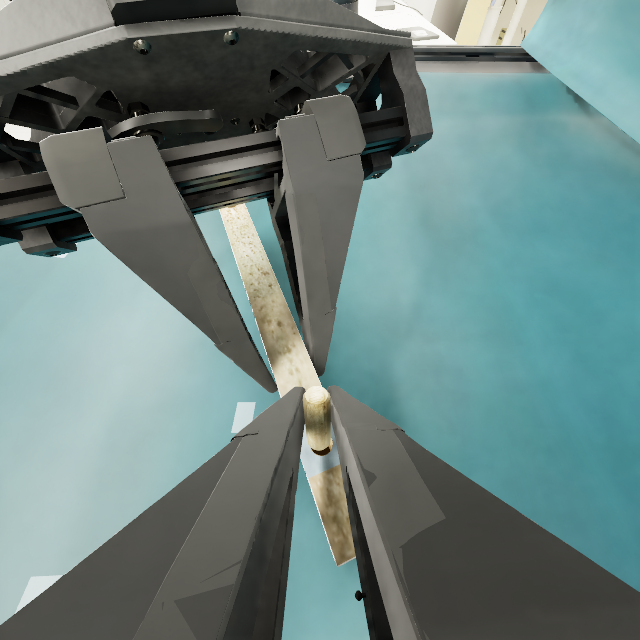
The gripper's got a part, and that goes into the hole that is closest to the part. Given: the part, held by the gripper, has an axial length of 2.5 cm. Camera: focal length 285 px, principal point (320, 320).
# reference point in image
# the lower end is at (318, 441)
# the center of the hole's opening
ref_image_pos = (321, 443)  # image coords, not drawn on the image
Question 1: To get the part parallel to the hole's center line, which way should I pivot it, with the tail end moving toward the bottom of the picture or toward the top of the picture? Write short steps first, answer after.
Lower end at (318, 441)
20 mm back along its center line: (317, 405)
If it were straight, that would be at (318, 424)
The difference has a component of 20.3 px toward the top of the picture
At about 3.51 px/mm, that's 20.3 / 3.51 = 5.8 mm
Its tail end leans asin(5.8 / 20) = 17° that way, so its lower end points toward the bottom of the picture
Answer: Down

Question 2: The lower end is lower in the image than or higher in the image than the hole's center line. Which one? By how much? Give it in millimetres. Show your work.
Lower end at (318, 441), hole at (321, 443)
Gap along the axis ≈ 4.8 mm
Pushed straight in, it lands at (319, 444)
Its miss has a component of 1.1 px toward the bottom of the picture
Scale that way ≈ 3.04 px/mm
Offset = 1.1 / 3.04 = 0.4 mm
Answer: 0.4 mm lower
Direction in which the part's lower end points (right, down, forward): [0.03, 0.79, 0.61]
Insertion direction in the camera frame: [0.00, 0.58, 0.81]
